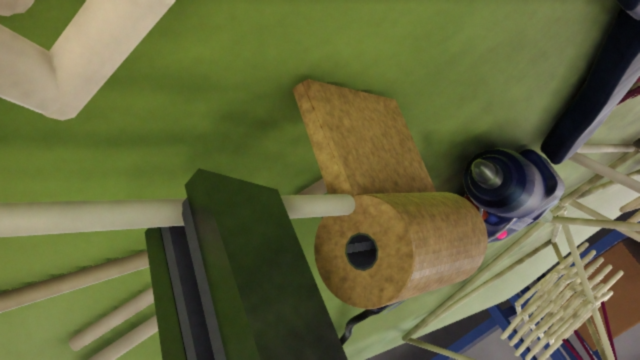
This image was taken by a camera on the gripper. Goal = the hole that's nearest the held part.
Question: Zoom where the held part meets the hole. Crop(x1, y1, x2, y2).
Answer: crop(240, 60, 480, 300)
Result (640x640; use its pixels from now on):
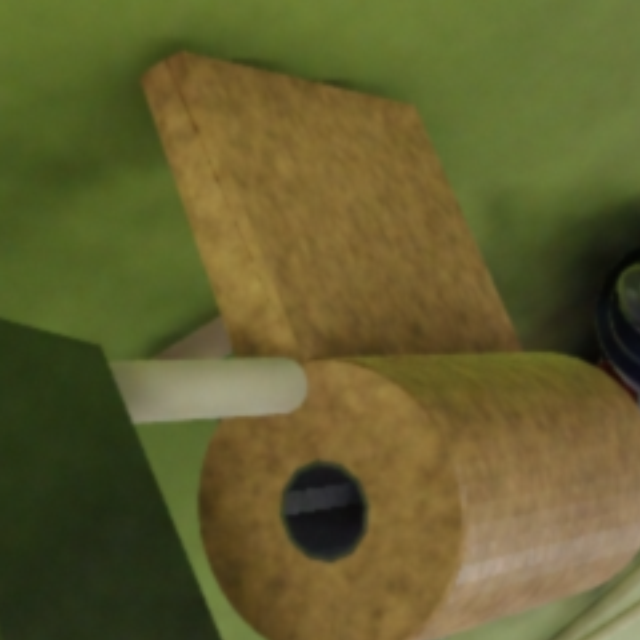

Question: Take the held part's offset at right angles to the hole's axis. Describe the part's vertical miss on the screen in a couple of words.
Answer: Too far up

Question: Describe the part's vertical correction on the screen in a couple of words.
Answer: Move it down

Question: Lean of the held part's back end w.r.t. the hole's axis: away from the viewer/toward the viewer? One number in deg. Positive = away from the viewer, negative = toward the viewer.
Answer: 6

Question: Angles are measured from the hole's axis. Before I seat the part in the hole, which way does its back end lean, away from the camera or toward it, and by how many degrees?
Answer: Away from the camera, by 6 degrees.

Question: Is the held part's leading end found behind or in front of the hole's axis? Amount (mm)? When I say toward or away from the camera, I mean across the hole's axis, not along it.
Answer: Behind, 0.8 mm

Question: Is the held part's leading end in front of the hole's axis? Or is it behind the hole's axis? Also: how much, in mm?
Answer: Behind, 0.8 mm

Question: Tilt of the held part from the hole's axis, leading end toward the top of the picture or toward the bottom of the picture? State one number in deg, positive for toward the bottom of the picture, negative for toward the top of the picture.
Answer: 1

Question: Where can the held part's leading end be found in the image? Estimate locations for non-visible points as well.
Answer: (289, 385)

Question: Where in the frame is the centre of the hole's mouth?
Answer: (324, 511)

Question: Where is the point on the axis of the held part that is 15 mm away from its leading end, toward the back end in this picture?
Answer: (163, 390)

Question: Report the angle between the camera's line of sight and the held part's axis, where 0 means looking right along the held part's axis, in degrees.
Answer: 36 degrees

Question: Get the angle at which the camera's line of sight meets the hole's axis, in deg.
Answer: 30 degrees

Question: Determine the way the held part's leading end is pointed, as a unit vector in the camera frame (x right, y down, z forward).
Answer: [0.62, 0.00, 0.78]

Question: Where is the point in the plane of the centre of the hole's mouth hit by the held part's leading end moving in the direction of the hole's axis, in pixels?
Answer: (300, 384)

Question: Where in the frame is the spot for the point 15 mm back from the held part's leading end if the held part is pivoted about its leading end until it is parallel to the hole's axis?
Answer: (180, 390)
